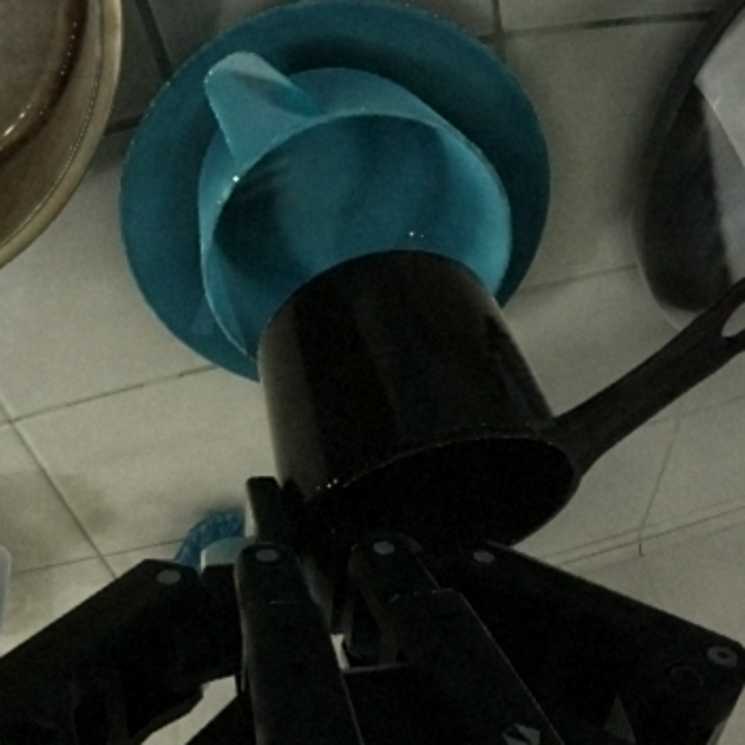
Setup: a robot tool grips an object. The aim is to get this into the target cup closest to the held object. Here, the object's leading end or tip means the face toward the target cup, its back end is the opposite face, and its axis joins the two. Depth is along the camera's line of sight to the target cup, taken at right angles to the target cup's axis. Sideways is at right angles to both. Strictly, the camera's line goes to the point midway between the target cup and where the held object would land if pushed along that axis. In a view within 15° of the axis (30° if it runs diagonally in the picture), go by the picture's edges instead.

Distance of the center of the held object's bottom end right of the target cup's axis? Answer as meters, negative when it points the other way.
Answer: -0.0058
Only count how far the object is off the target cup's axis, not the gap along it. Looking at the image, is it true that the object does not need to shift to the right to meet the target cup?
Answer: No
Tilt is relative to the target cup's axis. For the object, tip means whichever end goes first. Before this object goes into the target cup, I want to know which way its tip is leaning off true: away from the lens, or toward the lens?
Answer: Toward the lens
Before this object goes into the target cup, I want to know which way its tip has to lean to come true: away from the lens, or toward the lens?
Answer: Away from the lens
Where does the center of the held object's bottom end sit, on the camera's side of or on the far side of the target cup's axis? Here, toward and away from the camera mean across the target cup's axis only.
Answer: far side
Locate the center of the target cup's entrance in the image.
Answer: x=365, y=262
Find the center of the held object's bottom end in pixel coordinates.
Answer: x=375, y=335
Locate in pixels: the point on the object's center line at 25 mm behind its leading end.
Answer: x=399, y=405
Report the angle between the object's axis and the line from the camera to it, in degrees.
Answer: 51
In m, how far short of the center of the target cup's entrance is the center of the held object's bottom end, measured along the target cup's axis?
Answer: 0.0143 m
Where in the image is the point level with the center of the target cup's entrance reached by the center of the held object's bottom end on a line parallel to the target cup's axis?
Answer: x=363, y=306
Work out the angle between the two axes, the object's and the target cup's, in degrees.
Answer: 10
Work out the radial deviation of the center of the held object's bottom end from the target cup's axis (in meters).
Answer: 0.0157
